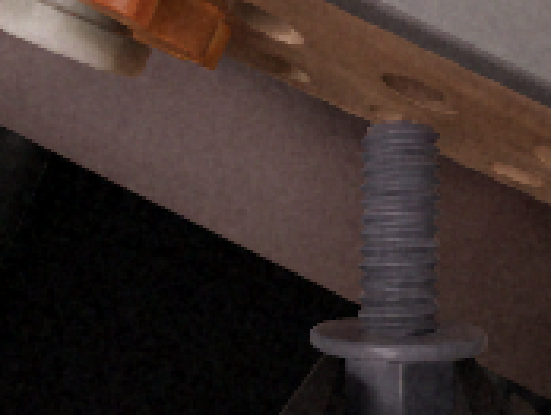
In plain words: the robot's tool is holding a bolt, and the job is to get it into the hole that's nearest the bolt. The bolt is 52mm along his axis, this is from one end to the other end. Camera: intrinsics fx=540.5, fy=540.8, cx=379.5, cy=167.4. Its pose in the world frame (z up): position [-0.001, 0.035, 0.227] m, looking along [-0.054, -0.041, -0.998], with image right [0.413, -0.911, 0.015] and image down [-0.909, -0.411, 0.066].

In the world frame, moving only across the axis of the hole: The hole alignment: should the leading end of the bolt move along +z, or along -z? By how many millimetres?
Unclear from this view: somewhere between 8.0 mm -z and 3.0 mm +z. I'd look again from closer, or from another side.
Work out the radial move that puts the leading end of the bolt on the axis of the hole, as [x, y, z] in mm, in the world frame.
[-0.6, -0.5, -3.4]
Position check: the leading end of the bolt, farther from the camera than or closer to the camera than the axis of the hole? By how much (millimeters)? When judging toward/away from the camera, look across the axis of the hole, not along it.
Can't tell exactly from this view: somewhere between 8.0 mm closer and 3.0 mm farther. A closer look or another angle would help.
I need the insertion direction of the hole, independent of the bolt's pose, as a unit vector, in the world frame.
[0.99, 0.00, -0.16]
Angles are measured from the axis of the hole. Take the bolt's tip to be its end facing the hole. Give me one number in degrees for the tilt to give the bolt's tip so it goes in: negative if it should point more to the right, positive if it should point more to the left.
-22.9°
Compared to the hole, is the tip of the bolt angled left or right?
Left.
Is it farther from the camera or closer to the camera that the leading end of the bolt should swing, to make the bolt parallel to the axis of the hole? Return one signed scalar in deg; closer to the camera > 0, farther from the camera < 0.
1.7
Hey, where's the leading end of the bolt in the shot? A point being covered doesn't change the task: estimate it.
(403,128)
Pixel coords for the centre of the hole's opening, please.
(420,94)
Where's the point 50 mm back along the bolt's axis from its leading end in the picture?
(400,391)
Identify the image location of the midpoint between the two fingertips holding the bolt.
(397,371)
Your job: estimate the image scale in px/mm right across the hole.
4.8
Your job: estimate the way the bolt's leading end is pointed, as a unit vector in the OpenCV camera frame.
[0.02, -0.99, 0.13]
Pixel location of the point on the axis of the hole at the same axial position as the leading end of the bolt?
(403,131)
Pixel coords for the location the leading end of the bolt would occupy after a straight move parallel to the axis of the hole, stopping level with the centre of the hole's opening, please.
(420,89)
